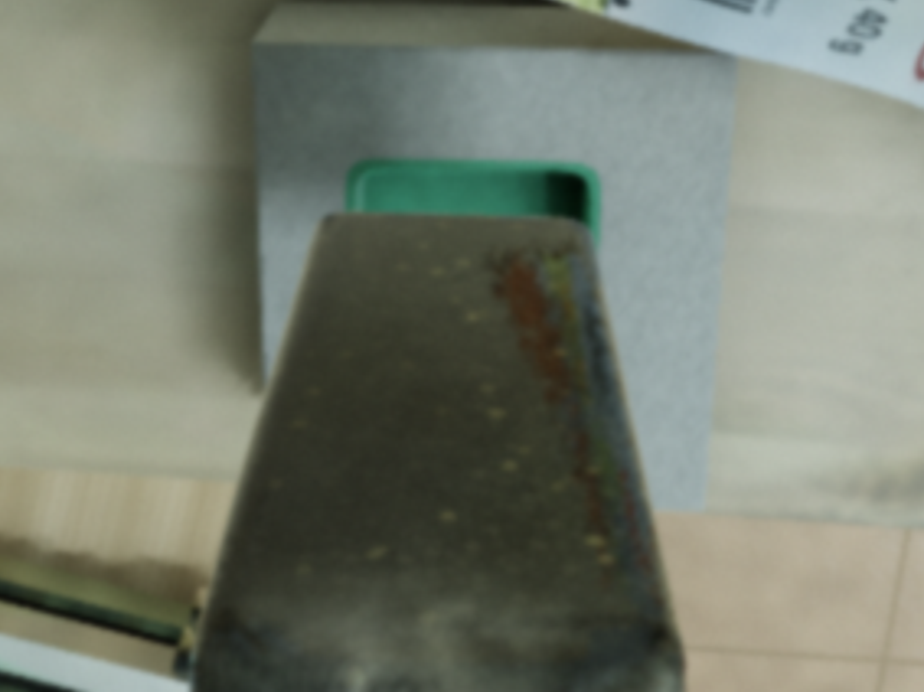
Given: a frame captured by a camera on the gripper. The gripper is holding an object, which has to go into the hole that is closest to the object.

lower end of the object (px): (450,332)
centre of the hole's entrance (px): (471,274)
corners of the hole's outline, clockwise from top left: (354,166), (592,171), (583,376), (356,371)
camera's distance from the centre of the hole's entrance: 30.9 cm
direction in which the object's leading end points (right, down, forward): [0.00, -0.28, 0.96]
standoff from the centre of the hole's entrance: 52.0 mm
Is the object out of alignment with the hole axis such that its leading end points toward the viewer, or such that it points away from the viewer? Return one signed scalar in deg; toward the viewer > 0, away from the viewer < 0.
0
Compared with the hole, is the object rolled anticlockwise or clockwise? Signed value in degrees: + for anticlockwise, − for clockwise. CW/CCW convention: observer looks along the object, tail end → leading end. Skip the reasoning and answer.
-1
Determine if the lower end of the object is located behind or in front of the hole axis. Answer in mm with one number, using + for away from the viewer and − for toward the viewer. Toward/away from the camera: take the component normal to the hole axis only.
-12.1
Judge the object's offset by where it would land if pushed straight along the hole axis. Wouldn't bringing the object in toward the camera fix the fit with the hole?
No
